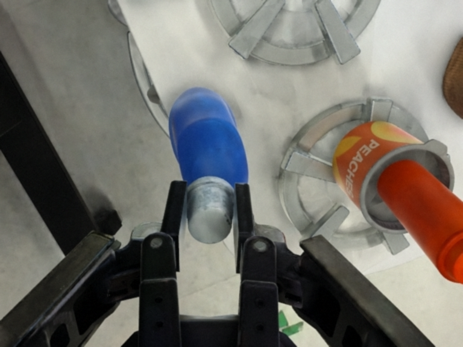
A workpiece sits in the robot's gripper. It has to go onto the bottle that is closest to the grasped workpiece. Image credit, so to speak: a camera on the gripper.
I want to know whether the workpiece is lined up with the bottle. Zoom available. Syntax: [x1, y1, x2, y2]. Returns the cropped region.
[130, 130, 240, 240]
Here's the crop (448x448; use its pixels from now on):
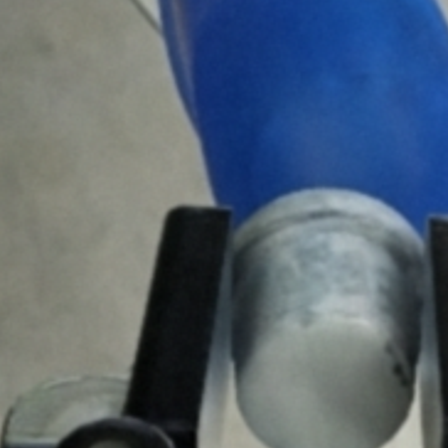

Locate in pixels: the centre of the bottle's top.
x=360, y=214

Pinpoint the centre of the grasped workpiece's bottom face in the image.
x=326, y=283

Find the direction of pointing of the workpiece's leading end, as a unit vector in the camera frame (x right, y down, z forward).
[-0.04, -0.42, 0.91]

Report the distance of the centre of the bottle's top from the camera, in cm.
24.4 cm

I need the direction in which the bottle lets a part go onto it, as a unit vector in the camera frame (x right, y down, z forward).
[-0.13, -0.33, 0.93]

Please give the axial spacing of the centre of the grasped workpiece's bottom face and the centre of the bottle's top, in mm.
30.3 mm

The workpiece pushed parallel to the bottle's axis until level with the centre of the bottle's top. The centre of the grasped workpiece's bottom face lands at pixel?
x=306, y=196

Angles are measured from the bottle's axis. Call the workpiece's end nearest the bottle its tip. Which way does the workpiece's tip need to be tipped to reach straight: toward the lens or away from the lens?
Away from the lens, by 4°.

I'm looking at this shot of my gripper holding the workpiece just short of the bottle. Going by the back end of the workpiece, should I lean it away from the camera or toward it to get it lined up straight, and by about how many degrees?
Toward the camera, 4°

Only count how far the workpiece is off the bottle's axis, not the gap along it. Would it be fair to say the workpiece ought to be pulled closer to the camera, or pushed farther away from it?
pushed

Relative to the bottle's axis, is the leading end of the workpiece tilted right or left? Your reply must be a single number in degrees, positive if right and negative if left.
+6

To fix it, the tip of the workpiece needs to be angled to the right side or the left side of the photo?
It needs to be angled to the left side.

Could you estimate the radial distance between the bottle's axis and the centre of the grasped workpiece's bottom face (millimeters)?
7.8 mm

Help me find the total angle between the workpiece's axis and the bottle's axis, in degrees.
8°
